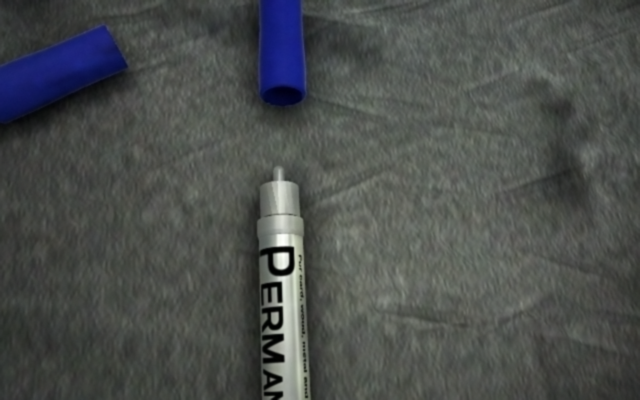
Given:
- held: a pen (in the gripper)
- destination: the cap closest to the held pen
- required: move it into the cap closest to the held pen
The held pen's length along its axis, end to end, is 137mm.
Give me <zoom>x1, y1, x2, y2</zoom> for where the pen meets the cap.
<zoom>190, 80, 440, 330</zoom>
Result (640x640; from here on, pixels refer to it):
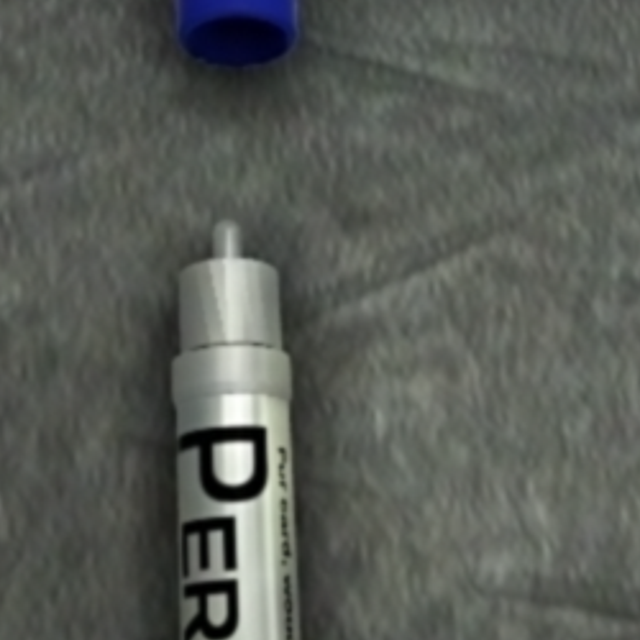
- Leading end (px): [226, 220]
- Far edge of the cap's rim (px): [237, 65]
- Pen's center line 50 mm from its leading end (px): [239, 608]
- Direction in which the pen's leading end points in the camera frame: [-0.06, -0.95, 0.31]
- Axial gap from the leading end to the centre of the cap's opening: 26 mm
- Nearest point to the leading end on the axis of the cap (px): [241, 220]
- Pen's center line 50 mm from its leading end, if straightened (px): [234, 609]
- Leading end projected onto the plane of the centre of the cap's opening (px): [223, 42]
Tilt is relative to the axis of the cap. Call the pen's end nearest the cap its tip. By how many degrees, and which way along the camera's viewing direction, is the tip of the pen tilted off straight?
3° away from the camera
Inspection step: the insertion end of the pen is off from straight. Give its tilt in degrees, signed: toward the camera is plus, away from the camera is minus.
-3°
